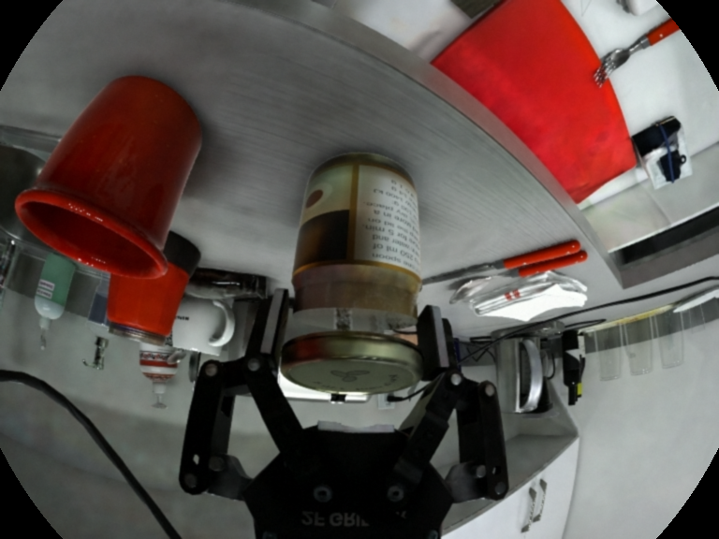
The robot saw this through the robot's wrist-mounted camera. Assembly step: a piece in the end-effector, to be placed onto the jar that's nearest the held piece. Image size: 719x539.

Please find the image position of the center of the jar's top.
(354, 322)
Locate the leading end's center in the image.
(352, 360)
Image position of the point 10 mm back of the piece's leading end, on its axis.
(351, 378)
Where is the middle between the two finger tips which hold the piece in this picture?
(357, 293)
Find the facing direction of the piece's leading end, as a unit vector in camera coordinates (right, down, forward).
[0.02, -0.79, 0.62]
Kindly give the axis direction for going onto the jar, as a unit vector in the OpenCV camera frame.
[0.04, -0.93, 0.36]
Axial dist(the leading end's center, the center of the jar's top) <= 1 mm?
no
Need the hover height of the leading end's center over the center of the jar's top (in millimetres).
21
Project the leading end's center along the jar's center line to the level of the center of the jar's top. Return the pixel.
(353, 322)
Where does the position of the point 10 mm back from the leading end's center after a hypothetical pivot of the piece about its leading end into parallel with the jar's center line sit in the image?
(351, 379)
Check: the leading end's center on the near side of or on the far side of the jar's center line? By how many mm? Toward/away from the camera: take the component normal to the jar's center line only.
Hard to tell from this view: probably between 9 mm to the near side and 4 mm to the far side. A closer look or another angle would help.
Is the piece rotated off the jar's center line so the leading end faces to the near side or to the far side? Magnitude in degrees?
17° to the far side
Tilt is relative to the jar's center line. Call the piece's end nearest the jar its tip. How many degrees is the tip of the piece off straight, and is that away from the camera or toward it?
17°, away from the camera
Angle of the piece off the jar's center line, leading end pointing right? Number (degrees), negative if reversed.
-1
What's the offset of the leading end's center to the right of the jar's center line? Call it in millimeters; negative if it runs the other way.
0
